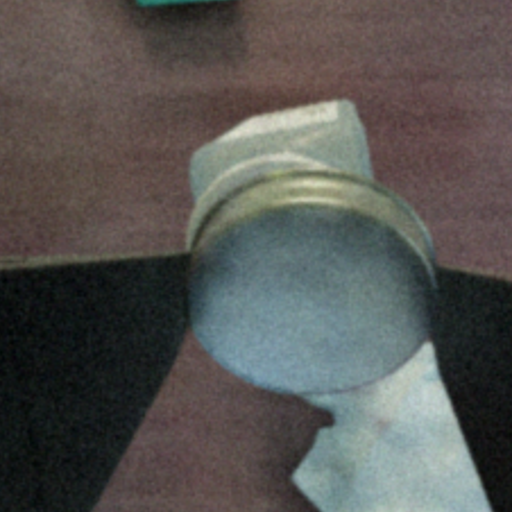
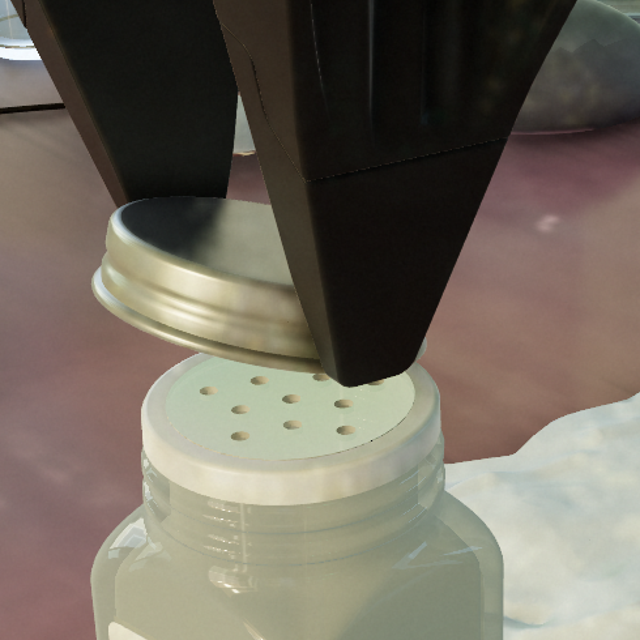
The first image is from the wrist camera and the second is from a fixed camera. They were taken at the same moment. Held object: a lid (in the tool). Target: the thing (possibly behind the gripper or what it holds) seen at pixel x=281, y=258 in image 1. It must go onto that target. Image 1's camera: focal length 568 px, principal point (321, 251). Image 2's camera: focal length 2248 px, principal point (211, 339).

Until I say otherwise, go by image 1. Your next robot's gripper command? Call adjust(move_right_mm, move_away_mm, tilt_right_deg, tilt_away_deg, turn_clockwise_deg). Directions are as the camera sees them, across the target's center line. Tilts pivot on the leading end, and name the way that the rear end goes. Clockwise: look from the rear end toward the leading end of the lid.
adjust(-6.6, 1.4, -3, -16, 0)
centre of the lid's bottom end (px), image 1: (312, 274)
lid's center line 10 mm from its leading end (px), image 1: (311, 309)
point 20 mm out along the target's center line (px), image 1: (270, 297)
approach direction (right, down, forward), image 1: [0.02, -0.31, 0.95]
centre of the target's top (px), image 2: (291, 397)
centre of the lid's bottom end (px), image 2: (258, 317)
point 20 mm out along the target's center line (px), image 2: (283, 259)
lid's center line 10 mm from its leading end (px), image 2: (271, 245)
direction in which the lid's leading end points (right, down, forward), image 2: [-0.17, 0.94, 0.29]
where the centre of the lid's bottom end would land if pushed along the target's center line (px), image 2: (261, 379)
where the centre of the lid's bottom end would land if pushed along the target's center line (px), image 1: (314, 257)
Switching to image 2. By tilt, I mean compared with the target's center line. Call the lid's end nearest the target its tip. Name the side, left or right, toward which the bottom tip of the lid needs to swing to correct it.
right
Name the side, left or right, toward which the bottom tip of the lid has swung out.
left
